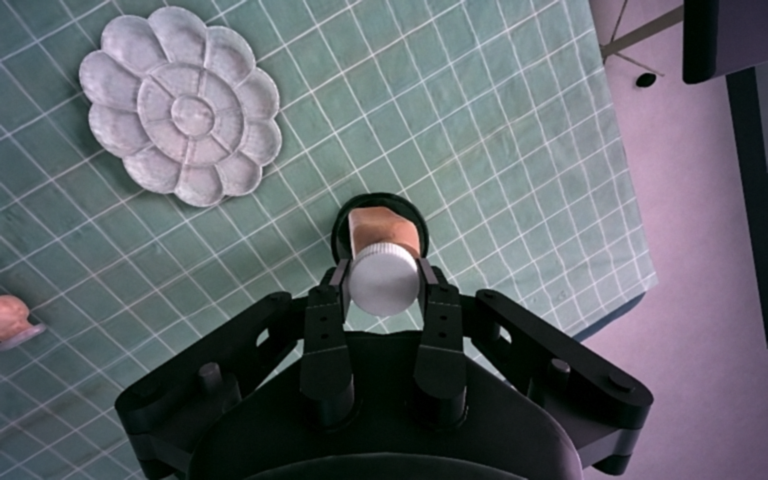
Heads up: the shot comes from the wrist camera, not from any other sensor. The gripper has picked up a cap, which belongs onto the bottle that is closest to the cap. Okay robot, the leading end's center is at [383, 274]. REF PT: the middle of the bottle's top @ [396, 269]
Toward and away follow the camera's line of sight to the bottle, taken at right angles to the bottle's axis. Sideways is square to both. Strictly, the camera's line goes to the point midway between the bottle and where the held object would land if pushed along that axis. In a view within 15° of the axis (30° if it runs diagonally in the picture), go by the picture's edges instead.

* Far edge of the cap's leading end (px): [398, 300]
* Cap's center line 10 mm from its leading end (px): [383, 281]
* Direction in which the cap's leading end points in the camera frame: [0.00, -0.29, 0.96]
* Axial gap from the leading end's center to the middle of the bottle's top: 6.5 mm
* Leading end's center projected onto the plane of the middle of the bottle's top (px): [382, 270]
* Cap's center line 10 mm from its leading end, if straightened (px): [386, 280]
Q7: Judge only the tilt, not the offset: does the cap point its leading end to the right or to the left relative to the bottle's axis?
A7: Right
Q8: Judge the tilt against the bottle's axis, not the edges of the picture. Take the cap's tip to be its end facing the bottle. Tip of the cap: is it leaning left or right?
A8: Right.
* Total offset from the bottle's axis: 9.6 mm
